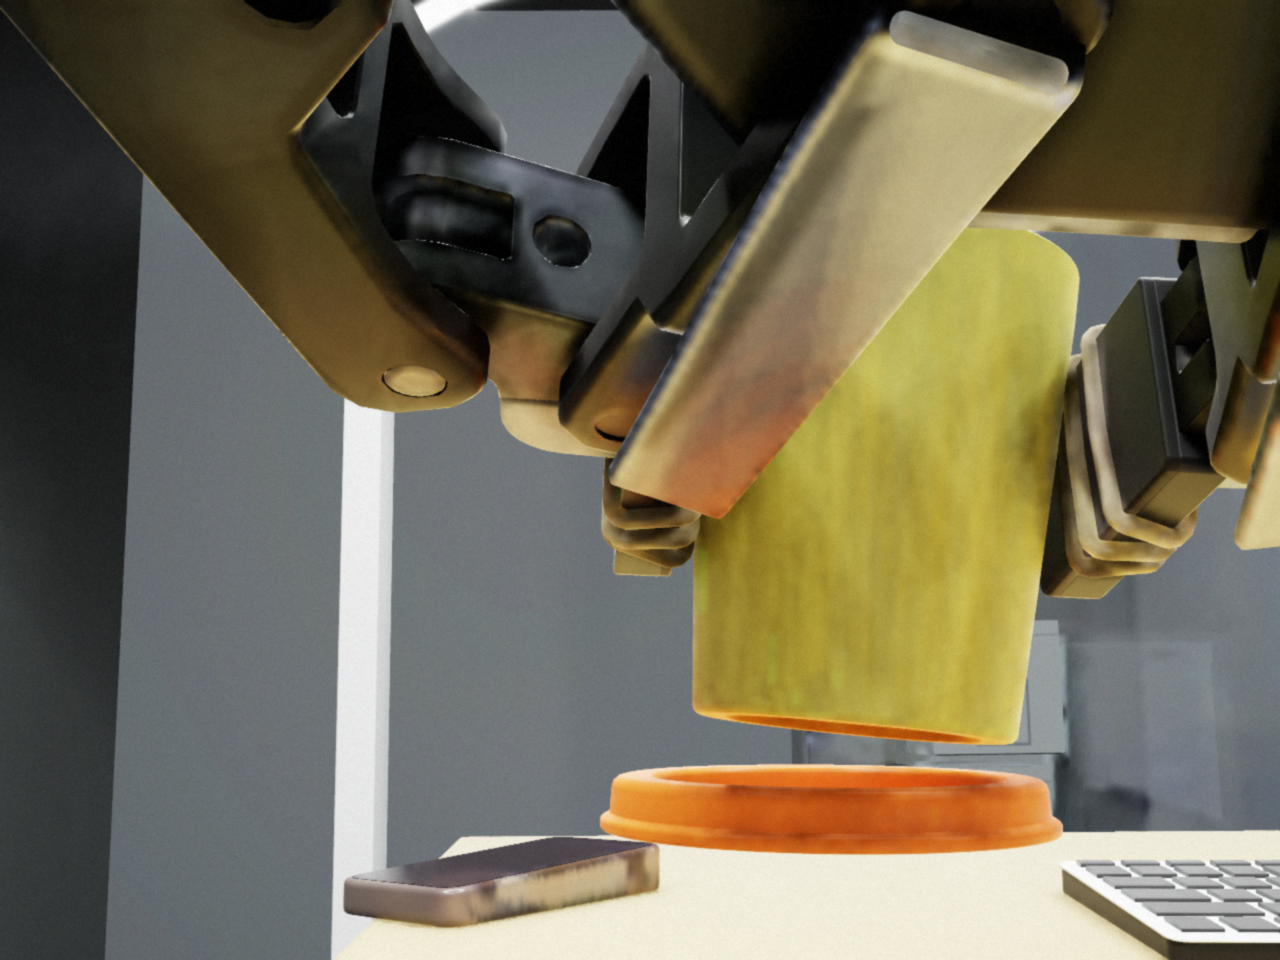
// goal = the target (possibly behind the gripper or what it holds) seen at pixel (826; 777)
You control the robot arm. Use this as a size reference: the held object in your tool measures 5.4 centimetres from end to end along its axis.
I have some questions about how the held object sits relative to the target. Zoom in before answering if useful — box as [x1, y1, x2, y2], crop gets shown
[530, 230, 1260, 960]
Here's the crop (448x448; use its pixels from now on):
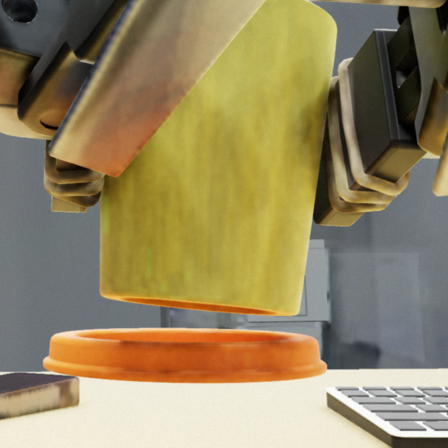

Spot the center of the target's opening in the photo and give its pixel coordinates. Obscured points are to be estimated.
(182, 335)

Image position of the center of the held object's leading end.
(197, 306)

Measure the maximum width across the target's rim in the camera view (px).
210

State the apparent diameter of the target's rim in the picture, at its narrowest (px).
14

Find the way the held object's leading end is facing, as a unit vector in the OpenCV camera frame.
[-0.10, 0.97, -0.20]

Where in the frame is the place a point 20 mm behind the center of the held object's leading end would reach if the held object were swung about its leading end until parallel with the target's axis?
(194, 198)

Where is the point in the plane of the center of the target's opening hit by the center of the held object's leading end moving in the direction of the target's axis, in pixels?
(198, 337)

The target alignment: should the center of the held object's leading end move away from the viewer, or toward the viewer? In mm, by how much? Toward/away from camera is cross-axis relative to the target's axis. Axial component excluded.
Can't tell exactly from this view: probably between 1.0 mm away and 14.0 mm away. I'd look again from closer, or from another side.

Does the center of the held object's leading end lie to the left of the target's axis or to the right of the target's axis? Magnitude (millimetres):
3.0 mm right

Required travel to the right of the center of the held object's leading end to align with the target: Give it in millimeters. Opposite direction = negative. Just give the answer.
-3.0

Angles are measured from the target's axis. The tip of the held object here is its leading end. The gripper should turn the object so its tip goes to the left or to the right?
So the tip goes to the right.

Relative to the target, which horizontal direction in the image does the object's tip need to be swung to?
Right
